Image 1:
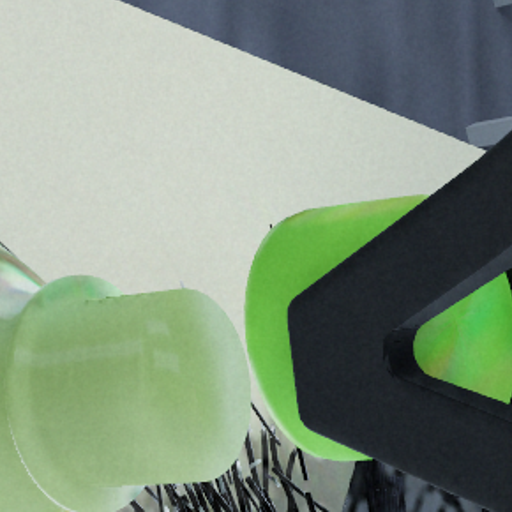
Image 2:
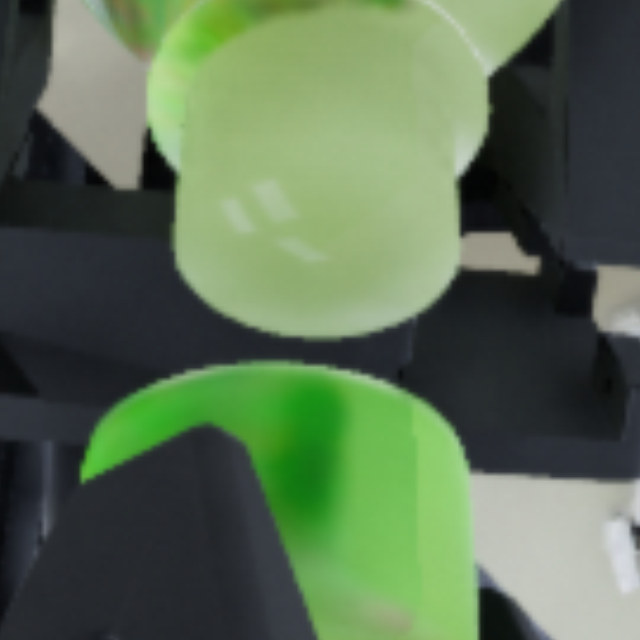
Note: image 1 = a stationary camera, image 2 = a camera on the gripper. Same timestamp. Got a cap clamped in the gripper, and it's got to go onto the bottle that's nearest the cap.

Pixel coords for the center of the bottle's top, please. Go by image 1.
(195, 384)
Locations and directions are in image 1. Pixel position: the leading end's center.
(320, 335)
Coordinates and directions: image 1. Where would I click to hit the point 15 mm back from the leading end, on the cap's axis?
(425, 320)
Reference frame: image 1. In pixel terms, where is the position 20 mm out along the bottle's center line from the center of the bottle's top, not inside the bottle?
(327, 370)
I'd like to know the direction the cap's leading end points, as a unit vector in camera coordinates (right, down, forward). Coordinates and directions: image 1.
[-0.74, 0.19, 0.64]
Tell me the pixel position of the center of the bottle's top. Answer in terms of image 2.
(317, 252)
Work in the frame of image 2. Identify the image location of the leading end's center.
(277, 469)
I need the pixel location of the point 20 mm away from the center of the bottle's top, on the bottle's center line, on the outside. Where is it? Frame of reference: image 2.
(315, 451)
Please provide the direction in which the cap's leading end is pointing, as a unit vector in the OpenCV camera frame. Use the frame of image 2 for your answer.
[-0.01, -0.82, 0.57]
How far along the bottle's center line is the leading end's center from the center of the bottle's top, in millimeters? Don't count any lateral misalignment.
19.7 mm
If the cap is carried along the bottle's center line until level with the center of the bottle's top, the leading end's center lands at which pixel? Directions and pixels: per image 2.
(282, 274)
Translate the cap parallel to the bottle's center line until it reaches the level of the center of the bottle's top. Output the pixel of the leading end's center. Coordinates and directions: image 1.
(190, 350)
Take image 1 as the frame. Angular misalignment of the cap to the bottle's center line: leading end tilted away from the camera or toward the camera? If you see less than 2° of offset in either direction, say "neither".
neither
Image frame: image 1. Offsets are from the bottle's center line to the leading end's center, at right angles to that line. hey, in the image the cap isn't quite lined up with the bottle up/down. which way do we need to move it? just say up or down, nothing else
down
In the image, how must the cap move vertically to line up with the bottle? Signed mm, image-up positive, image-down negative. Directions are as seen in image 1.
-4.2 mm
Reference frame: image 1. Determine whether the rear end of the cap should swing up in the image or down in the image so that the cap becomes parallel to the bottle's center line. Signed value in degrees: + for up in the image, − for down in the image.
-1
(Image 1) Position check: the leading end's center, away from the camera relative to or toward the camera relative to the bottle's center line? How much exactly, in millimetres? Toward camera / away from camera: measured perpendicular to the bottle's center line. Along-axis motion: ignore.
toward, 0.2 mm
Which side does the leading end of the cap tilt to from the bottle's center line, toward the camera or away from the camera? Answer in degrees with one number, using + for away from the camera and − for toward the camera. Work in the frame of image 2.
-2
